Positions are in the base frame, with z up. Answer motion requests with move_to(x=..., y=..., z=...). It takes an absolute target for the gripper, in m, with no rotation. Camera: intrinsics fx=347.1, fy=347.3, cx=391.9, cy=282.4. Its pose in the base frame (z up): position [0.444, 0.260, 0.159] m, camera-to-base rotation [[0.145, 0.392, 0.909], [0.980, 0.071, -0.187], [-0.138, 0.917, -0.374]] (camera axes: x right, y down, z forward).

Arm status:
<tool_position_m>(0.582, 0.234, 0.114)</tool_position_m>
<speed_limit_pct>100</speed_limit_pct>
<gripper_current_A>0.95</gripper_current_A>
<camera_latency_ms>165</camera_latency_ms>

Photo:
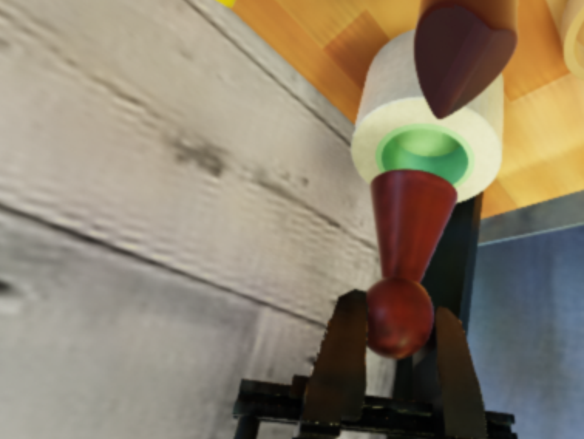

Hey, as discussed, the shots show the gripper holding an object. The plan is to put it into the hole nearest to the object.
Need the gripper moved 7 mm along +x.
move_to(x=0.589, y=0.234, z=0.114)
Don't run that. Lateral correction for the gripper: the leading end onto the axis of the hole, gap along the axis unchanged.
move_to(x=0.588, y=0.236, z=0.114)
